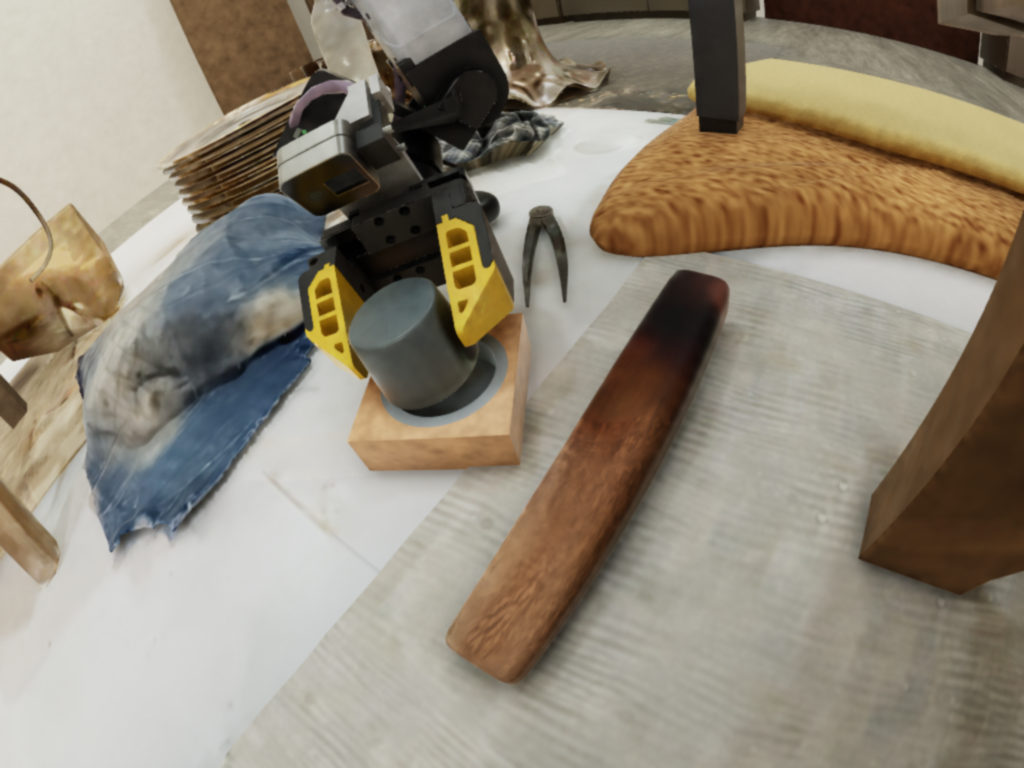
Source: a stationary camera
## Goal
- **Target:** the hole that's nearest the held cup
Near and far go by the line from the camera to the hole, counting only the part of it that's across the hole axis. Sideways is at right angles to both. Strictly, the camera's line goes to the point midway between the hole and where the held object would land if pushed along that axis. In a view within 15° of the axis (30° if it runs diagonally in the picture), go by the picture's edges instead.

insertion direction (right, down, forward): [0.21, 0.67, 0.72]
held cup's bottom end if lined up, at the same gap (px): (439, 367)
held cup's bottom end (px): (429, 365)
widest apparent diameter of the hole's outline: 110 px
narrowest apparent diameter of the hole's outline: 73 px
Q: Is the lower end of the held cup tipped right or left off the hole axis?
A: right
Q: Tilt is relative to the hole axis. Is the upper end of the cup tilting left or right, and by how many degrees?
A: Left, 9 degrees
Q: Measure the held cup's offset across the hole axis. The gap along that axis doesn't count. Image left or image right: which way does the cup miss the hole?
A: Image left
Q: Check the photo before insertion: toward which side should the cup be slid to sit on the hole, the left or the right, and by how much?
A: The right, 4.7 mm
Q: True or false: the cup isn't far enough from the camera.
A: False
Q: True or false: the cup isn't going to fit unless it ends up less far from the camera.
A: True
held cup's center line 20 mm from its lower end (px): (411, 341)
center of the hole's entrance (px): (442, 373)
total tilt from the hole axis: 9 deg
